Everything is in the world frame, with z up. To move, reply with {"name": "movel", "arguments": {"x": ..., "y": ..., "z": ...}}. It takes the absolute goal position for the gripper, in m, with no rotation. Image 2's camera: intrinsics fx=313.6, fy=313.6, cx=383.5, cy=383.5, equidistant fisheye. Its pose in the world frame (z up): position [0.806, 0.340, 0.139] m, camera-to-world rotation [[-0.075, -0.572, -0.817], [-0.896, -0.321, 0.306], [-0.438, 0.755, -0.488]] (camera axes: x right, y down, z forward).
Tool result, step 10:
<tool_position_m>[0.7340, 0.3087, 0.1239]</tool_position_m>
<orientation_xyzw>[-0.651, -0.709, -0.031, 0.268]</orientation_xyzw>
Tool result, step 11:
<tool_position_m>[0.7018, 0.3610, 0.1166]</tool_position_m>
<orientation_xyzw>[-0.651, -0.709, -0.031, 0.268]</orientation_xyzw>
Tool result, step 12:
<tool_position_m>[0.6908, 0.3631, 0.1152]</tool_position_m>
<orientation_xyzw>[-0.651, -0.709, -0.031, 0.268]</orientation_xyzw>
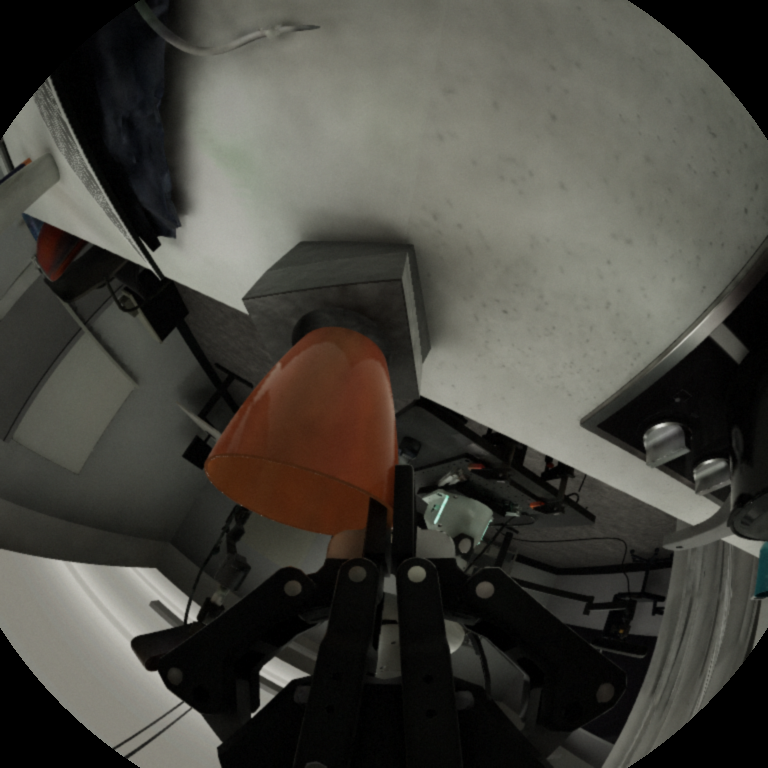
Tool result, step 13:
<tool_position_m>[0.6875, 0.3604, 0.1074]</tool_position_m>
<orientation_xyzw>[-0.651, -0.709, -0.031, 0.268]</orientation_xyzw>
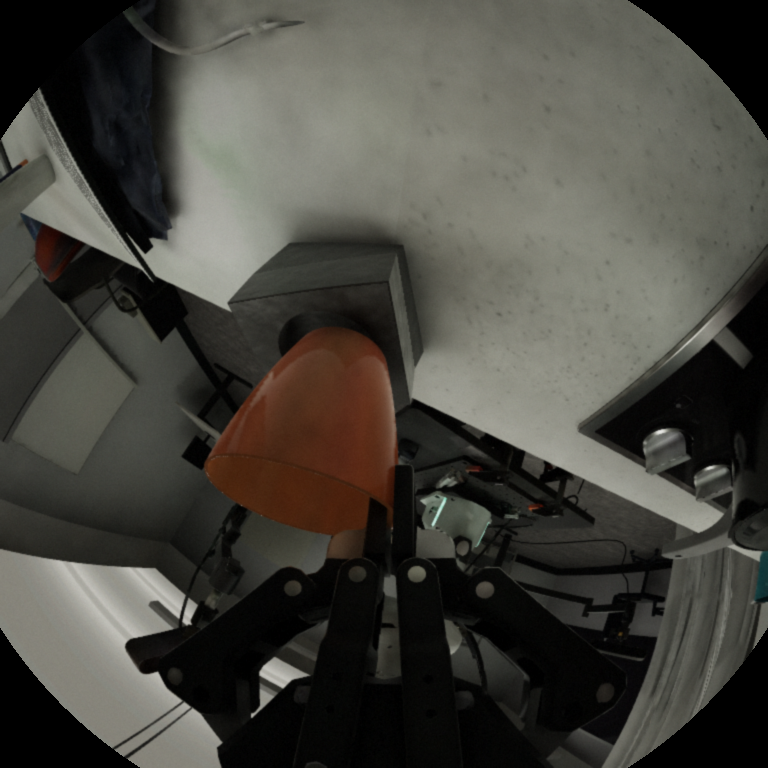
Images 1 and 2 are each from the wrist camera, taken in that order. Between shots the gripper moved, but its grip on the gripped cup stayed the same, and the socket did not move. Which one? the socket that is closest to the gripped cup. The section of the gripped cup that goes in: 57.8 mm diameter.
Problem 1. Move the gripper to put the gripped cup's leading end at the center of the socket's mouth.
{"name": "movel", "arguments": {"x": 0.6850, "y": 0.3718, "z": 0.1042}}
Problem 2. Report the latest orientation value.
[-0.651, -0.709, -0.031, 0.268]
